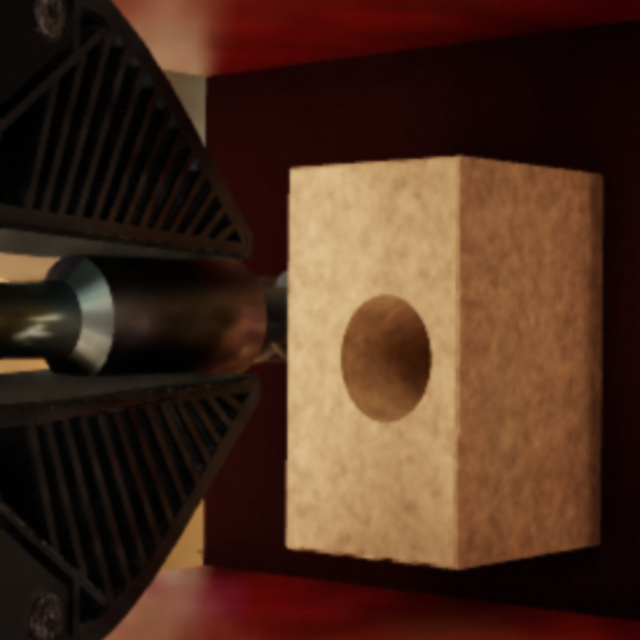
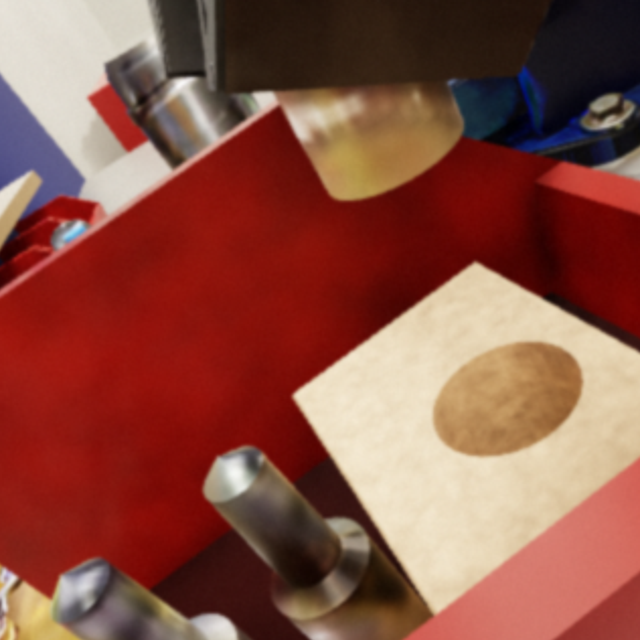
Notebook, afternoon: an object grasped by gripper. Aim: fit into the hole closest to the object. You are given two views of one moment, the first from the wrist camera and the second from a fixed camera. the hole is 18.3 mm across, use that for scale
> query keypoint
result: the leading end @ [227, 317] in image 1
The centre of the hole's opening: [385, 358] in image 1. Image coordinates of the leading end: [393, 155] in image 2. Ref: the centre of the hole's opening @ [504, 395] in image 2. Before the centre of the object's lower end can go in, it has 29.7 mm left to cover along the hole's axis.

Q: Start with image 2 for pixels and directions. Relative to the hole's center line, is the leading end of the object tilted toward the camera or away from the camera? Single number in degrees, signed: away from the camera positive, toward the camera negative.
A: 1

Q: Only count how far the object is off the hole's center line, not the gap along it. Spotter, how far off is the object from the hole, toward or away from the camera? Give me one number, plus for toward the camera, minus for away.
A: -6.2 mm

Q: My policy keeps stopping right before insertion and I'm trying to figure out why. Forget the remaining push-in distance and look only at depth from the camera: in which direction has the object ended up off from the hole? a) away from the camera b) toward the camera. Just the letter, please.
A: a
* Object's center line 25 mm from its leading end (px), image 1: [47, 319]
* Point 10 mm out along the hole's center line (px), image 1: [331, 359]
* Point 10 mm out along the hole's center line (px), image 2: [473, 334]
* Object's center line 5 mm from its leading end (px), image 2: [371, 109]
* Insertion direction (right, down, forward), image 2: [0.45, 0.68, 0.57]
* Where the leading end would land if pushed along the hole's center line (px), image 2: [495, 363]
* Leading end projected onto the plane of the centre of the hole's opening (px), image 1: [398, 319]

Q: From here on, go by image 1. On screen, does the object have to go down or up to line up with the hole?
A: Down

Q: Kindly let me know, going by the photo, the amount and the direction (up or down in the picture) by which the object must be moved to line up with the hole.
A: Down, 5.7 mm
